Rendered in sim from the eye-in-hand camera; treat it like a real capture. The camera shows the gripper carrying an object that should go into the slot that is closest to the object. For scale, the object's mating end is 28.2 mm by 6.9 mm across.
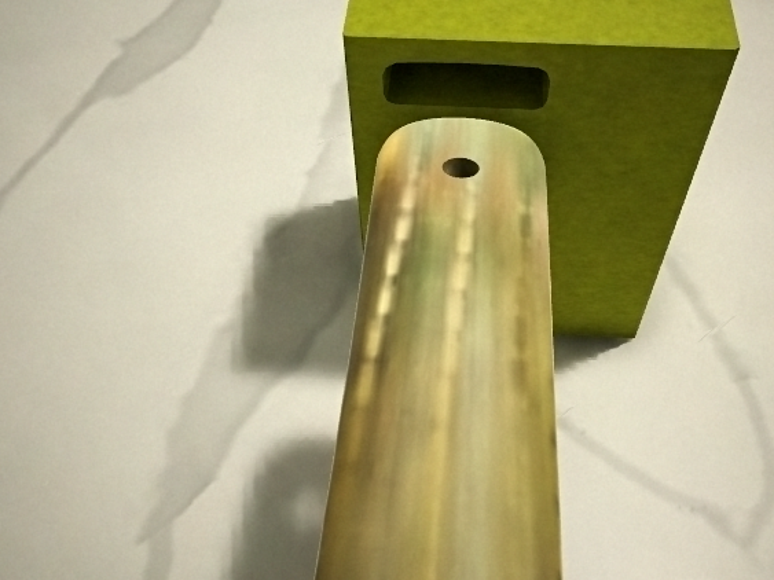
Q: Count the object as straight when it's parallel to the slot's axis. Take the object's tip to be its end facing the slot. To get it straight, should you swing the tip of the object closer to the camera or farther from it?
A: closer
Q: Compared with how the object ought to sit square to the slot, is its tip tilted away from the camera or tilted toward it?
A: Away from the camera
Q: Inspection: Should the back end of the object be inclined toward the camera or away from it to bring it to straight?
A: The back end should be inclined 14° away from the camera.
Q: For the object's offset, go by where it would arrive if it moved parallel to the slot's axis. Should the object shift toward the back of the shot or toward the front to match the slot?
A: Toward the back
